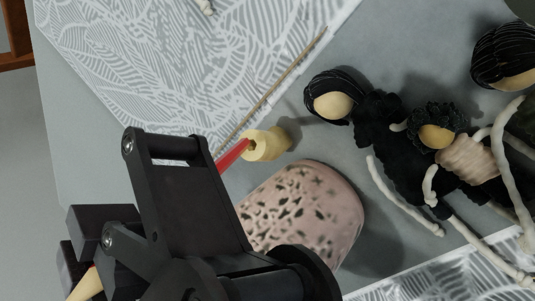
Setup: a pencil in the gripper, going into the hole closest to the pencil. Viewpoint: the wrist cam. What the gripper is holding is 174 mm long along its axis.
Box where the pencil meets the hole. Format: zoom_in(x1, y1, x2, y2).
zoom_in(190, 80, 290, 180)
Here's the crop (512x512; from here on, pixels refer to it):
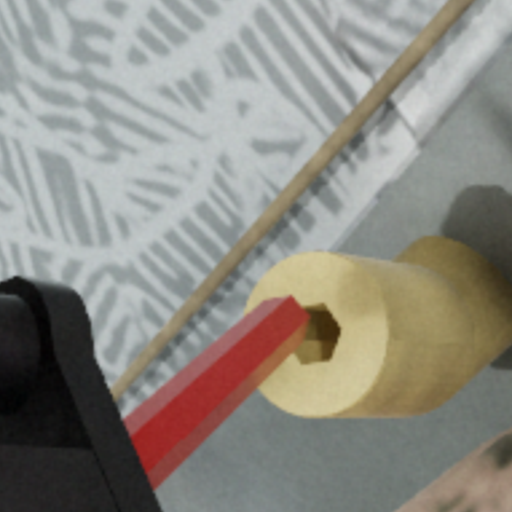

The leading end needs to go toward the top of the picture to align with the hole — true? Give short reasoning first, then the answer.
Leading end at (284, 319), hole at (313, 334)
Gap along the axis ≈ 10.0 mm
Pushed straight in, it lands at (320, 322)
Its miss has a component of 11.8 px toward the top of the picture
Scale that way ≈ 7.48 px/mm
Offset = 11.8 / 7.48 = 1.6 mm
=> No

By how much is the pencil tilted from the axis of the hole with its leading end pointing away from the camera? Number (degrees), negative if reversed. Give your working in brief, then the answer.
Leading end at (284, 319)
50 mm back along its center line: (165, 429)
If it were straight, that would be at (61, 300)
The difference has a component of 97.5 px nearer to the camera
At about 8.05 px/mm, that's 97.5 / 8.05 = 12.1 mm
Its rear end leans asin(12.1 / 50) = 14° that way, so its leading end points further from the camera
=> +14
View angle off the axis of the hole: 27°
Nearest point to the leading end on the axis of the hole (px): (277, 331)
